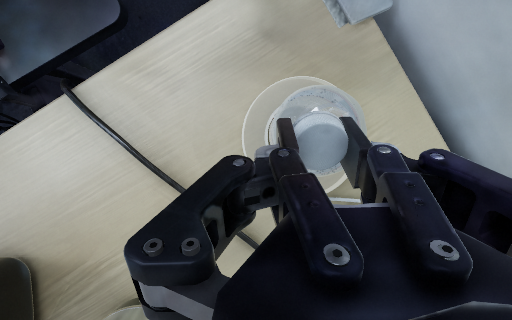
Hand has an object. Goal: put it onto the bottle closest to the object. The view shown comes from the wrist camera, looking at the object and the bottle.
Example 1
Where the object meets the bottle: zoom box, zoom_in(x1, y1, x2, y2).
zoom_in(260, 40, 420, 200)
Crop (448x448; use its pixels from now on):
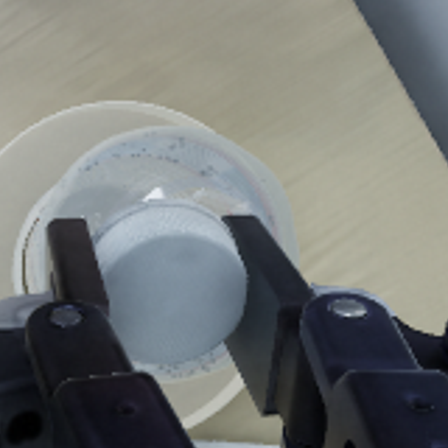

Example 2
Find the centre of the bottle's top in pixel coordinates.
[207, 248]

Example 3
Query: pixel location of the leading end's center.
[157, 269]

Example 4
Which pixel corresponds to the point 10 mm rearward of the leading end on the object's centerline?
[168, 296]

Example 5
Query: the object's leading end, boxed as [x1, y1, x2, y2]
[79, 197, 236, 335]

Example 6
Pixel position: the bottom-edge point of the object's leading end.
[149, 335]

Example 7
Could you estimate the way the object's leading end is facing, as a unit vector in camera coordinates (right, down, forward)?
[-0.02, -0.53, 0.85]

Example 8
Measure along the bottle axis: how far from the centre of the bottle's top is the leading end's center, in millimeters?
Hard to tell from nearly end-on: roughly 4 to 23 mm. A look from the side would settle it.

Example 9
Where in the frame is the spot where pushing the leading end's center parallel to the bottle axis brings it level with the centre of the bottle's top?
[146, 270]

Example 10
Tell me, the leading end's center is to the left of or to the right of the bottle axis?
Left

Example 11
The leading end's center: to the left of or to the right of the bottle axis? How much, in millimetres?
12.0 mm left

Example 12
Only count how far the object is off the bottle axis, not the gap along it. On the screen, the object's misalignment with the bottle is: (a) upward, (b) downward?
(b) downward

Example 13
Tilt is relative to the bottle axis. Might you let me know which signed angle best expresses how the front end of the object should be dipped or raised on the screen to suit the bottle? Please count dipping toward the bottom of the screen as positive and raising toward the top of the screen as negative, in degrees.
+28°

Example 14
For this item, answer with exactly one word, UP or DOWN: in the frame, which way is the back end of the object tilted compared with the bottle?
DOWN

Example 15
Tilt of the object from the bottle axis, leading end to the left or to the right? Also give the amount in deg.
2 degrees left

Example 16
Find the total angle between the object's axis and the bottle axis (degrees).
28
